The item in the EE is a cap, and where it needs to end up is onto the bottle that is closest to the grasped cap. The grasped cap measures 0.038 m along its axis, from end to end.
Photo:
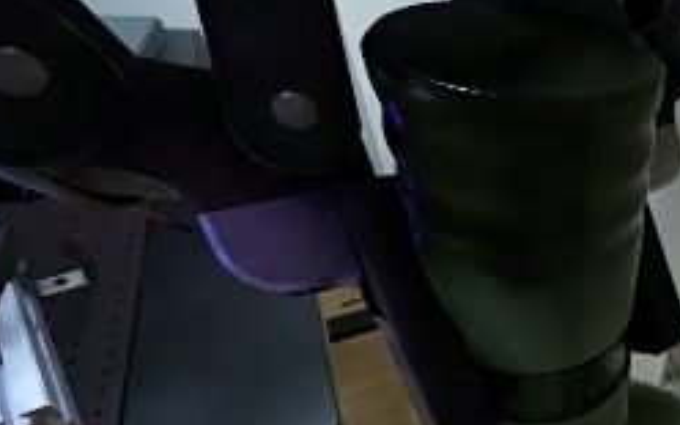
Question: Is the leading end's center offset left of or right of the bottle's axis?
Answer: Left
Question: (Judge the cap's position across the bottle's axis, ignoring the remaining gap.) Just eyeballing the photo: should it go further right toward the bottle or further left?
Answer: It should go further right.
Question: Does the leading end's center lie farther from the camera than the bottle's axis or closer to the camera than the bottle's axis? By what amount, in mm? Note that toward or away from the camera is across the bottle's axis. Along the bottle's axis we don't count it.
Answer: Farther, 1.6 mm
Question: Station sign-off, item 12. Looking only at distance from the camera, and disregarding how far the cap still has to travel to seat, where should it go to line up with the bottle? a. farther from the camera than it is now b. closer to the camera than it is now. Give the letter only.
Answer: b
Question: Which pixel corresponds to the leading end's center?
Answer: [537, 296]
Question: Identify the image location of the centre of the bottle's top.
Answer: [543, 306]
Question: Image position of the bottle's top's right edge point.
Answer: [628, 302]
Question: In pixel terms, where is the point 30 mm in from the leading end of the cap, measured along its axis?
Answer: [528, 113]
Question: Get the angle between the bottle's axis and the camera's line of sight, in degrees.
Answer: 45 degrees
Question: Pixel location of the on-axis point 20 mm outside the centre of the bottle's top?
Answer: [538, 197]
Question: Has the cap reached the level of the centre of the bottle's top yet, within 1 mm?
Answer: Yes
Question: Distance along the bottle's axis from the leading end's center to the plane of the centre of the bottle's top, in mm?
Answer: 0.7 mm
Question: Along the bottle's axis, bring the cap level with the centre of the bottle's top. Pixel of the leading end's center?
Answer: [537, 299]
